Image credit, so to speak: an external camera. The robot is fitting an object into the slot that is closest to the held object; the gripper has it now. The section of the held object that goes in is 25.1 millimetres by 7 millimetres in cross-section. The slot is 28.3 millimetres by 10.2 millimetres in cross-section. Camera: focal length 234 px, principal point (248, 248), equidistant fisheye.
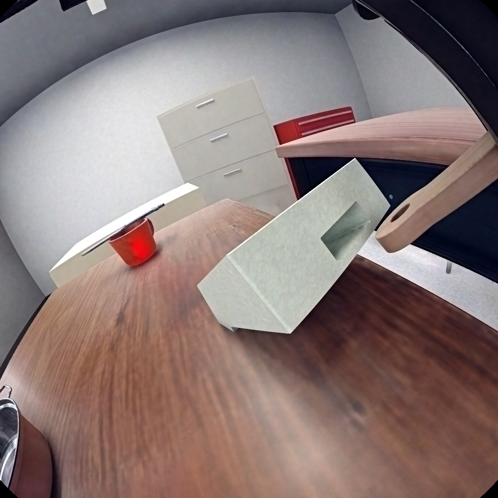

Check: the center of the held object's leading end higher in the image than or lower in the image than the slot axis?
lower
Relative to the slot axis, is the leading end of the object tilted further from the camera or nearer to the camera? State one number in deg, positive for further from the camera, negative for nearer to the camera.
2
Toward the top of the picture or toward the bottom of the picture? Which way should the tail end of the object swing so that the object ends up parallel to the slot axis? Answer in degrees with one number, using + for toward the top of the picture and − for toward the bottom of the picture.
-8
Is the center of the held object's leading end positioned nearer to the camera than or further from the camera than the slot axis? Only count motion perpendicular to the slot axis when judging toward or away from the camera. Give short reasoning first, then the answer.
Leading end at (383, 236), slot at (348, 228)
Gap along the axis ≈ 5.6 mm
Pushed straight in, it lands at (372, 240)
Its miss has a component of 16.9 px further from the camera
Scale that way ≈ 1.61 px/mm
Offset = 16.9 / 1.61 = 10.5 mm
Final answer: further
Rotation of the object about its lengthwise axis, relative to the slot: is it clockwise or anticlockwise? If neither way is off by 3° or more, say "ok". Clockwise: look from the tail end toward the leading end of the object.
ok
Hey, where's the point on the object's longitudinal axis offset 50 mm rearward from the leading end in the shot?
(490, 154)
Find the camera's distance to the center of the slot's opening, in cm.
8.8 cm
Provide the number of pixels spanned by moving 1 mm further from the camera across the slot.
1.8
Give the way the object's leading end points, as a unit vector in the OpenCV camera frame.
[-0.25, 0.39, 0.89]
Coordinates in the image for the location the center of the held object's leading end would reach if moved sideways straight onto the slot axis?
(359, 223)
